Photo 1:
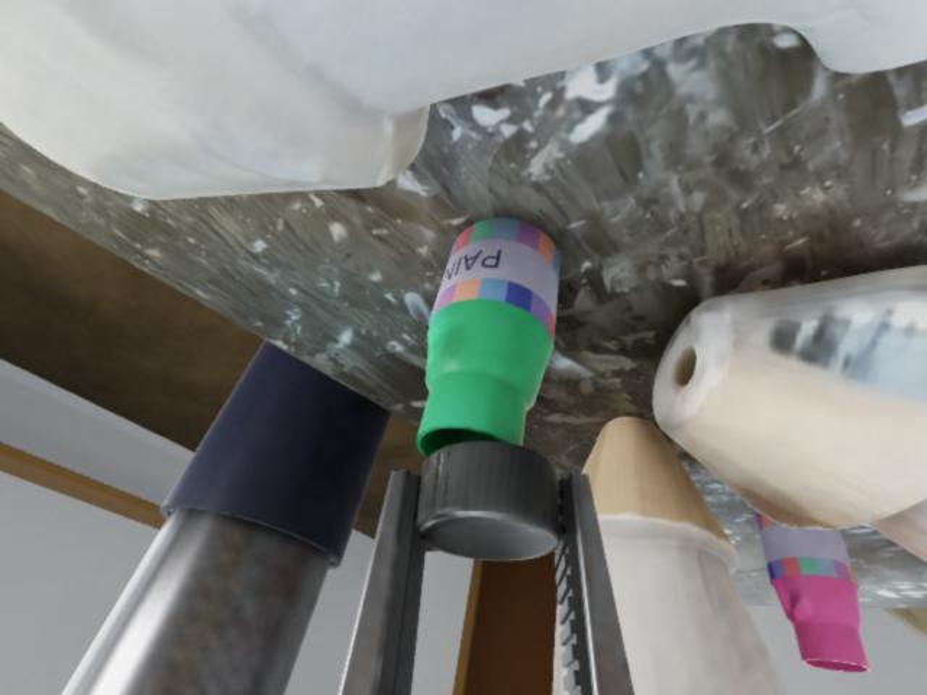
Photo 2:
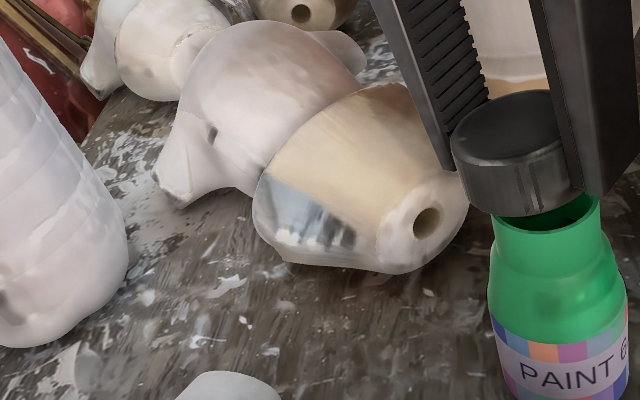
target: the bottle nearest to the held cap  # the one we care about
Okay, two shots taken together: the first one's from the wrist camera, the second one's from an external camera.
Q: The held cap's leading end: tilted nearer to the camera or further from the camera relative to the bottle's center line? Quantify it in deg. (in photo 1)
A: 1° further
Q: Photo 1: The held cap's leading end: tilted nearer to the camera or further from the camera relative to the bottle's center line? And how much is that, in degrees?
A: 1° further
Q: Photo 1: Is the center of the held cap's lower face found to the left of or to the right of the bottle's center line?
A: Right
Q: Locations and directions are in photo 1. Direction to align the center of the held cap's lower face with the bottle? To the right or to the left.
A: Left
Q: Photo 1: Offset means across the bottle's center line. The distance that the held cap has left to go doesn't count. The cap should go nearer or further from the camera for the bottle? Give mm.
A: Nearer, 3.4 mm.
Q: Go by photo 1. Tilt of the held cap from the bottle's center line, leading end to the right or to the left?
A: Left
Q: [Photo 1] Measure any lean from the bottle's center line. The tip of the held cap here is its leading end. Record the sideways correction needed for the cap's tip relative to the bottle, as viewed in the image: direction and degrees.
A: Right, 6°
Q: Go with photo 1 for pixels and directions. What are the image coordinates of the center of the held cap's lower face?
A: (489, 472)
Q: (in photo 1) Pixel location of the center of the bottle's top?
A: (467, 452)
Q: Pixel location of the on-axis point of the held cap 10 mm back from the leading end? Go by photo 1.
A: (488, 510)
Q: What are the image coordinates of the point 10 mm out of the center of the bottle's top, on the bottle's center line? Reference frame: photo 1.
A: (460, 489)
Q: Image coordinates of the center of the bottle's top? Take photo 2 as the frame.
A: (542, 197)
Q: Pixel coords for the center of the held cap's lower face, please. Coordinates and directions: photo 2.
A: (528, 175)
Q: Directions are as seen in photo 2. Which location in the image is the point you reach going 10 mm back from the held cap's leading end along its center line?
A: (520, 145)
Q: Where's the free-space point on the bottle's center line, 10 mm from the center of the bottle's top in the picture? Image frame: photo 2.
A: (538, 169)
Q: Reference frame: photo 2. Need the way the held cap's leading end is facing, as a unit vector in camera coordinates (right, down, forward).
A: [0.38, 0.77, 0.51]
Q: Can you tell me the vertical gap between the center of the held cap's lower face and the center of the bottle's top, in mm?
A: 2.8
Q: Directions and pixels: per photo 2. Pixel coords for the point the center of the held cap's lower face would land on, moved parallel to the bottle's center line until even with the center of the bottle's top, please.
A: (529, 182)
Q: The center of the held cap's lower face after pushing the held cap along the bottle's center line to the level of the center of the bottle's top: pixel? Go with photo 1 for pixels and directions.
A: (491, 463)
